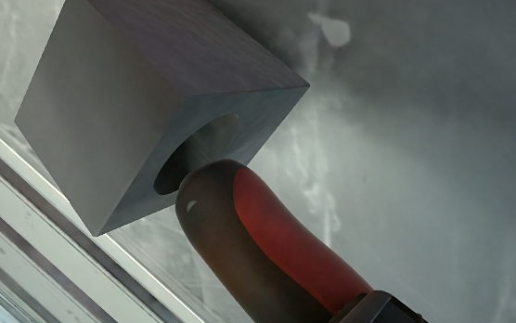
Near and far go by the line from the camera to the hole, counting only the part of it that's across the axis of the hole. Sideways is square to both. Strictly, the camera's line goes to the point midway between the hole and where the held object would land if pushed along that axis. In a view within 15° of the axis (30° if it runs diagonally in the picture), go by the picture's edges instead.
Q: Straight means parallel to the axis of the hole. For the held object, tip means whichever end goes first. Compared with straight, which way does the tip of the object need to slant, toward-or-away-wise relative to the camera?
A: Away from the camera
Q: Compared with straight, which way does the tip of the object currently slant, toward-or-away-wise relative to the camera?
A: Toward the camera
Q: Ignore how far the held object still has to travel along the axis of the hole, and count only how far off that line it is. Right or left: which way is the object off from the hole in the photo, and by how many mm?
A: Left, 3.6 mm
